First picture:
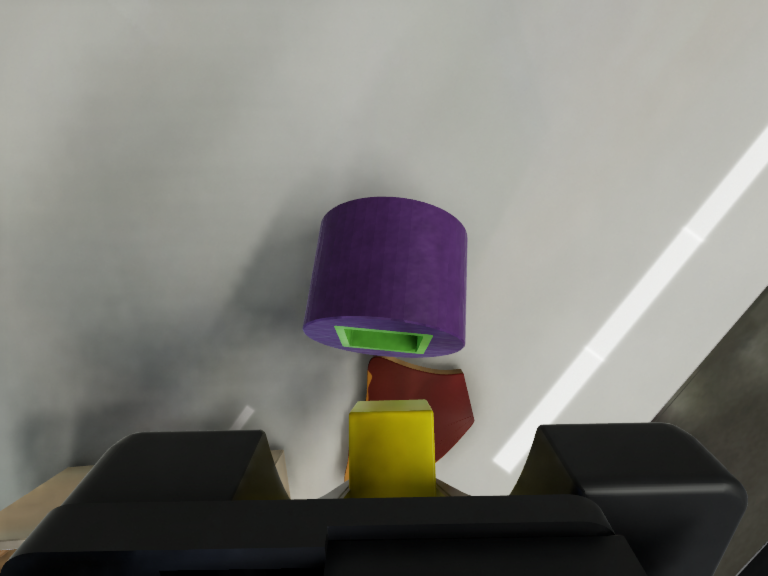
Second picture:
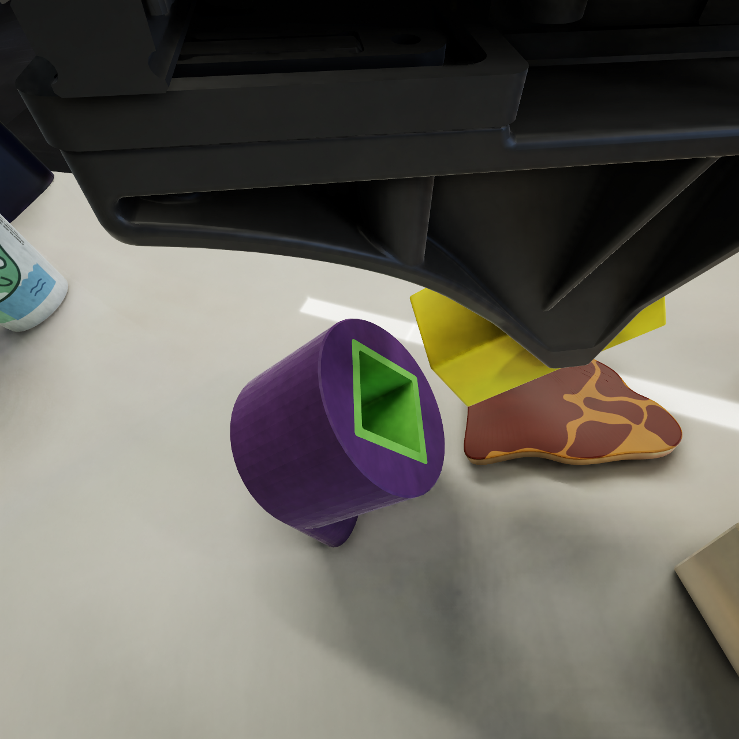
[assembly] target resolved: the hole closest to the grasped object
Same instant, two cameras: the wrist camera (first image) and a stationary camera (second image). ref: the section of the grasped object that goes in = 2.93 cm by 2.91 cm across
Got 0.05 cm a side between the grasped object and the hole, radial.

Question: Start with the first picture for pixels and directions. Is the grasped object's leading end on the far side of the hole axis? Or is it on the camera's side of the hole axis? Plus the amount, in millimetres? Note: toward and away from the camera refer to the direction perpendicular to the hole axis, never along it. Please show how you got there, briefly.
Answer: The first picture: leading end at (391, 405), hole at (383, 341)
The second picture: leading end at (438, 352), hole at (390, 401)
Let g be the gap along the axis, d the offset away from the first picture's camera, and s the offset to the right in the first picture
s ≈ 5.5 mm
In the first picture it looks 23.4 mm out along the axis: 0.98 g + 0.22 d = 23.4
In the second picture it looks -7.4 mm across the axis (down is positive): 0.58 d - 0.82 s = -7.4
Solving: g = 25.0 mm, d = -5.0 mm
Answer: 5.0 mm to the camera's side
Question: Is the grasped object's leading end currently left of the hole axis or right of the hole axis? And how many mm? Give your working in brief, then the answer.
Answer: Leading end at (391, 405), hole at (383, 341)
Gap along the axis ≈ 25.2 mm
Pushed straight in, it lands at (396, 339)
Its miss has a component of 13.5 px right
Scale that way ≈ 2.46 px/mm
Offset = 13.5 / 2.46 = 5.5 mm
Answer: 5.5 mm right
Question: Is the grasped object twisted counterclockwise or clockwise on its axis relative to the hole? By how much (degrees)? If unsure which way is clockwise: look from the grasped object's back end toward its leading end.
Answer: 2° counterclockwise
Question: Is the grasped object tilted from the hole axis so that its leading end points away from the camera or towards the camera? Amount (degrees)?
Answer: 12° towards
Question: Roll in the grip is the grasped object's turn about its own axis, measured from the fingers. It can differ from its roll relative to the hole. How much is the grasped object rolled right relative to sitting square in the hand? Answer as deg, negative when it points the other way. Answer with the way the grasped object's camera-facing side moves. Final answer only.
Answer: -2
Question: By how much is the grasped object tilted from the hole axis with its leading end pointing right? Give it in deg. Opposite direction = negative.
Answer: -7
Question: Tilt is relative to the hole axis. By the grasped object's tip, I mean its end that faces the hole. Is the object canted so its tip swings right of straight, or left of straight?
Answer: Left
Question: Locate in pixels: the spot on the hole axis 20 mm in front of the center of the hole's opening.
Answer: (378, 391)
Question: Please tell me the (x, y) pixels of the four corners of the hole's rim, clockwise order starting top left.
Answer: (343, 328), (423, 336), (416, 352), (349, 345)
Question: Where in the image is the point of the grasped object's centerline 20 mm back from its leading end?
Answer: (393, 461)
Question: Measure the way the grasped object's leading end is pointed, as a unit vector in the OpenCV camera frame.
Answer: [-0.03, -0.99, 0.16]
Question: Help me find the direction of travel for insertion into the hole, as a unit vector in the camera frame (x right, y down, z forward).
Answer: [0.09, -0.93, 0.35]
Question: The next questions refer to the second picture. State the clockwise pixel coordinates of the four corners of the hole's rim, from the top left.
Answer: (358, 349), (412, 380), (420, 453), (362, 428)
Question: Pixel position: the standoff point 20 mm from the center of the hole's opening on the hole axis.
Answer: (436, 379)
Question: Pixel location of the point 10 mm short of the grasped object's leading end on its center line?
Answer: (466, 339)
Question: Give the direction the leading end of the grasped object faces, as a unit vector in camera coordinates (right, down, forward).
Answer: [-0.84, 0.42, 0.34]
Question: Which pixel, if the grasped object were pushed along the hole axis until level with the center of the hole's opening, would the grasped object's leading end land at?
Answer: (379, 383)
